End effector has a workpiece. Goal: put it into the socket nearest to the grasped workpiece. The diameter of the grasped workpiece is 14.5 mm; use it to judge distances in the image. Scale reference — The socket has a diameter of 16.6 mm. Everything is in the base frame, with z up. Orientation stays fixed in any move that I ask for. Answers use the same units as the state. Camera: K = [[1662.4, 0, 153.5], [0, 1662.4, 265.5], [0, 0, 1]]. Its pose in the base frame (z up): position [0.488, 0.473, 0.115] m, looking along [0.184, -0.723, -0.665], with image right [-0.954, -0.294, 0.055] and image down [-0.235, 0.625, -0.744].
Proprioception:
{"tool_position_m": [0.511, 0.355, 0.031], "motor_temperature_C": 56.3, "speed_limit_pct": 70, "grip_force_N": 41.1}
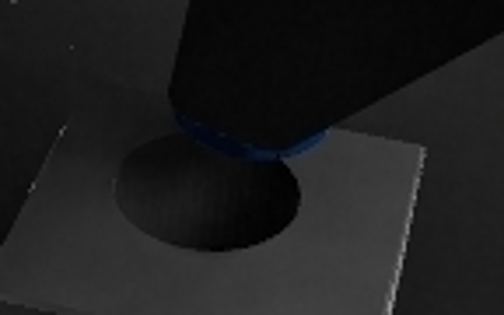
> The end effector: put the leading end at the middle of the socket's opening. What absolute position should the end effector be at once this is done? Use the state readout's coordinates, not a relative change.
[0.513, 0.363, 0.027]
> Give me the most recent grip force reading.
41.1 N
